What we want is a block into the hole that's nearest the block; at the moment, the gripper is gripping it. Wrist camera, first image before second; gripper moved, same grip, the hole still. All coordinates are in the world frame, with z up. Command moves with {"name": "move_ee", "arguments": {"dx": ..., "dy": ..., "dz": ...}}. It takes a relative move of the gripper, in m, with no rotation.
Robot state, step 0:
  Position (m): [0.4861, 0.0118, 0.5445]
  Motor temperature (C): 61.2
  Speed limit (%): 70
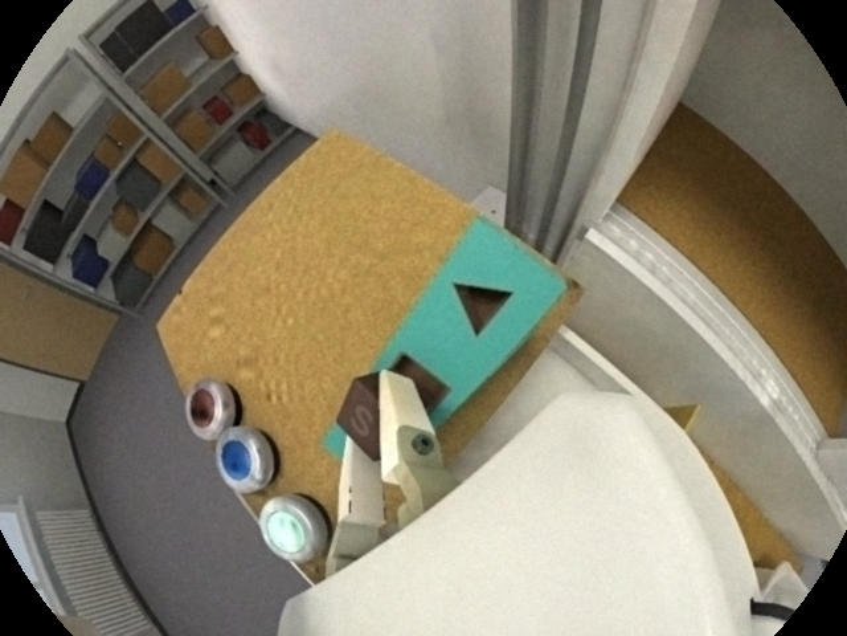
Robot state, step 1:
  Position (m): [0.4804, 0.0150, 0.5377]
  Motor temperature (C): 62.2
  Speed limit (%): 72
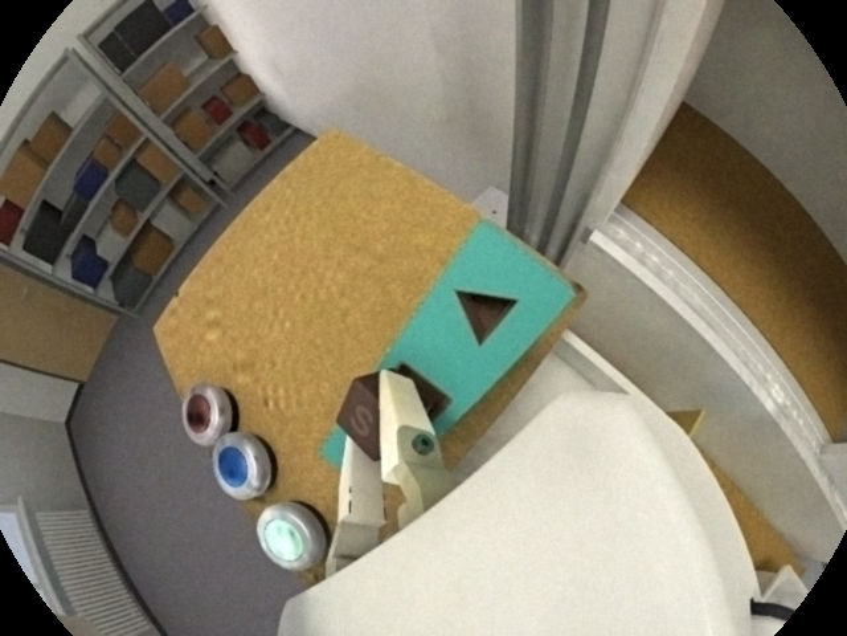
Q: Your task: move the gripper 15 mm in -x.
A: {"name": "move_ee", "arguments": {"dx": -0.0150, "dy": 0.0000, "dz": 0.0000}}
